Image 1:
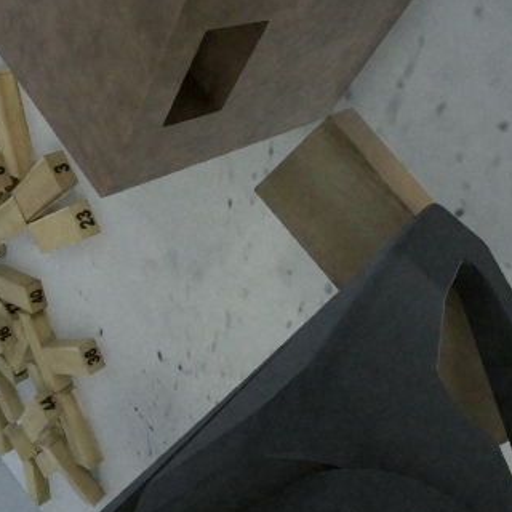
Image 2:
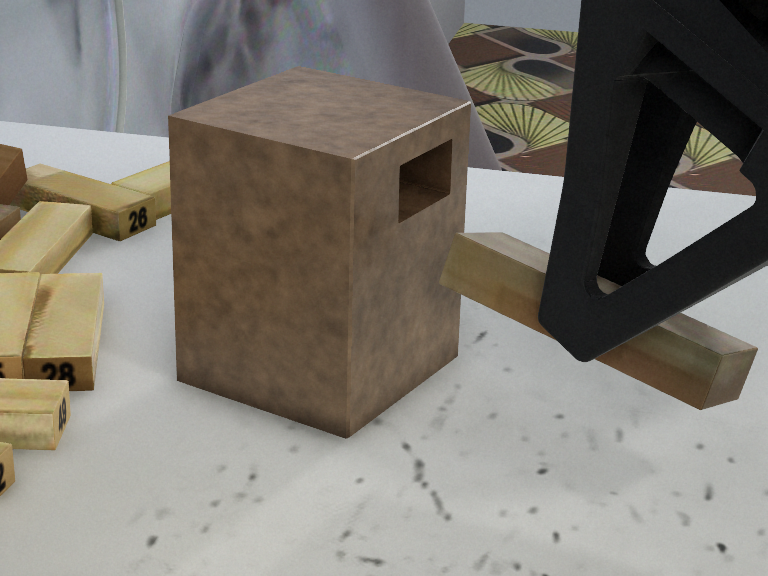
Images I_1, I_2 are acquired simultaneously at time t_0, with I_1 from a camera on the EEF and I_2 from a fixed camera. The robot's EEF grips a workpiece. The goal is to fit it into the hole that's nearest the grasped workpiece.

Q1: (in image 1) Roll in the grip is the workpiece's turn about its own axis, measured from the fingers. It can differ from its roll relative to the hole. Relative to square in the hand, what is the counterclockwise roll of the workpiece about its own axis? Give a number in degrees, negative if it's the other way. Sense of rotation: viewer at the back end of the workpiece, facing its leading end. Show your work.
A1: Across its leading end, its midline runs from x=266, y=182 to x=341, y=109
Square in the fingers, that would run from x=269, y=180 to x=339, y=110
So it's rolled about 6° clockwise
=> -6
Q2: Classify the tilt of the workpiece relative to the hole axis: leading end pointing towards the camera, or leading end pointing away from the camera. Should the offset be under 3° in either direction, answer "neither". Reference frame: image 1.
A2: Towards
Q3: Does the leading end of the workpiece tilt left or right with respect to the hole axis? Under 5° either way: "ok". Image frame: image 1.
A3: ok
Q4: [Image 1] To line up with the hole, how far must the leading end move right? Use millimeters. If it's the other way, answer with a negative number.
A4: -4.3
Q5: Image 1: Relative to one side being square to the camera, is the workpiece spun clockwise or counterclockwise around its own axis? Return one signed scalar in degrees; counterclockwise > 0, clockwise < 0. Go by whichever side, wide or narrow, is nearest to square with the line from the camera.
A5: 26
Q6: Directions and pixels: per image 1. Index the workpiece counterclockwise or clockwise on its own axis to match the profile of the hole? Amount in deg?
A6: Counterclockwise, 17°
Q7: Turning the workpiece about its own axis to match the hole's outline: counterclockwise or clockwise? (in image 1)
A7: Counterclockwise
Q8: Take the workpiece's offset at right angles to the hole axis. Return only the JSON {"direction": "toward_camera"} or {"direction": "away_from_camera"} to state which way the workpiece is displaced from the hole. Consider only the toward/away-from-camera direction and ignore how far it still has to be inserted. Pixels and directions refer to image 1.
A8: {"direction": "away_from_camera"}
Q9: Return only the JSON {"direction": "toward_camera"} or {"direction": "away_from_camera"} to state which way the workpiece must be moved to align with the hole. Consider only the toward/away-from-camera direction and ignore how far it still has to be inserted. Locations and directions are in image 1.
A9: {"direction": "toward_camera"}
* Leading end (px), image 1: x=302, y=147
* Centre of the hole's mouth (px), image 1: x=214, y=75
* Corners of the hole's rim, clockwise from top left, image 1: x=206, y=29, x=270, y=20, x=220, y=111, x=161, y=128
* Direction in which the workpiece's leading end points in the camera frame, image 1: [-0.65, -0.76, 0.05]
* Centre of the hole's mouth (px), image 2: x=425, y=180
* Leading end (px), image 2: x=470, y=256
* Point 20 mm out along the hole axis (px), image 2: x=501, y=198
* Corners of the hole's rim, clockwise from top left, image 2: x=399, y=165, x=452, y=138, x=450, y=194, x=397, y=224
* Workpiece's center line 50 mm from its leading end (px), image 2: x=660, y=344
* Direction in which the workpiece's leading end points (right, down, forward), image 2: [-0.78, -0.39, 0.49]
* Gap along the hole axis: 16.5 mm
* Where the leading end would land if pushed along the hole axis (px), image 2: x=409, y=240
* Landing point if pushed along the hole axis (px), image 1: x=253, y=86
